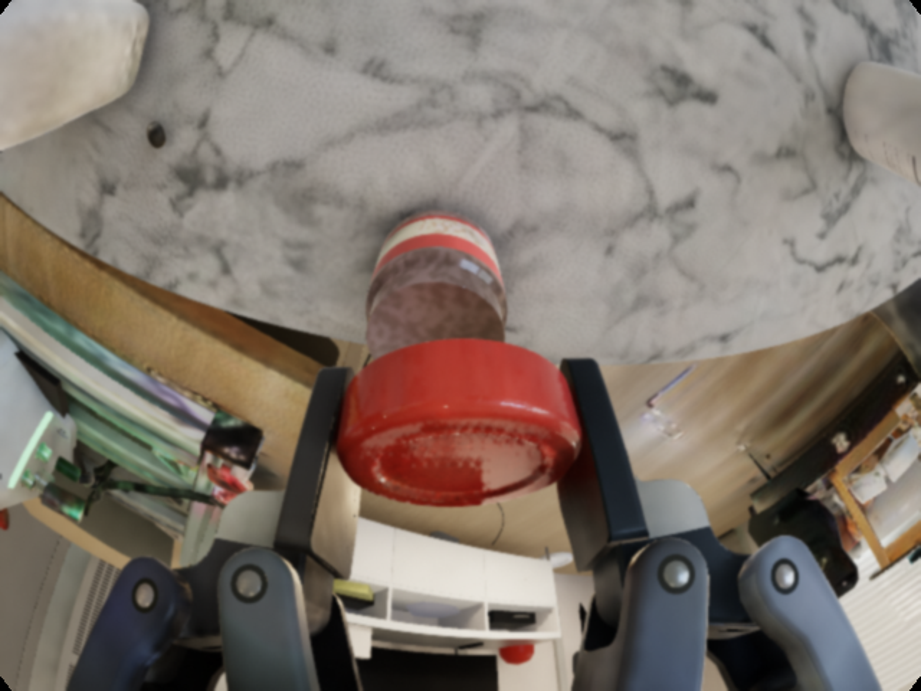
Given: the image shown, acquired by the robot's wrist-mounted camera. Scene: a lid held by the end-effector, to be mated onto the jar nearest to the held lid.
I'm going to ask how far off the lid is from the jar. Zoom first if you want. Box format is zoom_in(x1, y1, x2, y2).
zoom_in(270, 0, 780, 510)
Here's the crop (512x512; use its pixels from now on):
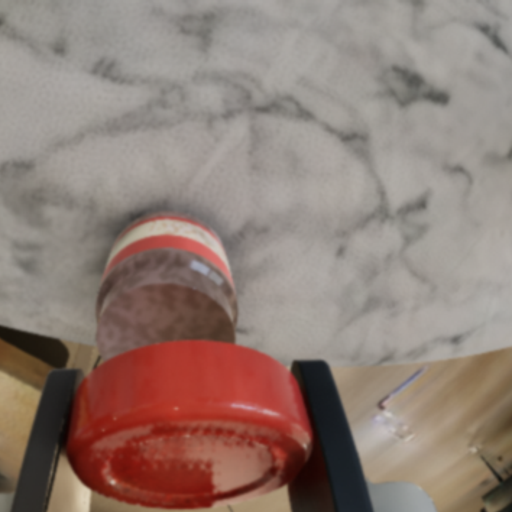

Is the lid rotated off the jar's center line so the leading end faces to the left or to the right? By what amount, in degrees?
2 deg left

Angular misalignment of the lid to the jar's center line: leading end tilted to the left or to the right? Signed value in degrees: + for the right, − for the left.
-2

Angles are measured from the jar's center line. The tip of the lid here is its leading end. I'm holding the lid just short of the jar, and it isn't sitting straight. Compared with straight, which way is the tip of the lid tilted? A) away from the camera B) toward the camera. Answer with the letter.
B

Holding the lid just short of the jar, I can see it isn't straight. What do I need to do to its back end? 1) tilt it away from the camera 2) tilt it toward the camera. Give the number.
2

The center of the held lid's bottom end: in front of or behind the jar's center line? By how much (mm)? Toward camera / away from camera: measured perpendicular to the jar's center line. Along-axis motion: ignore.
12.0 mm in front

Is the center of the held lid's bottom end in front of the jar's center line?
yes
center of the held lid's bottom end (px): [187, 414]
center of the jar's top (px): [165, 344]
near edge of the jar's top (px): [165, 282]
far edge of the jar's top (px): [165, 393]
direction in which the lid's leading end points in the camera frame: [-0.04, -0.76, 0.65]
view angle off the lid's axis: 59 deg
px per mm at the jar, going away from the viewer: 2.8
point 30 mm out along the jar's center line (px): [162, 427]

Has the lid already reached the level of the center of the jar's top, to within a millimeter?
no
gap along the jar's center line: 36.5 mm
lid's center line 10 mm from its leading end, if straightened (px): [188, 456]
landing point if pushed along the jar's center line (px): [185, 309]
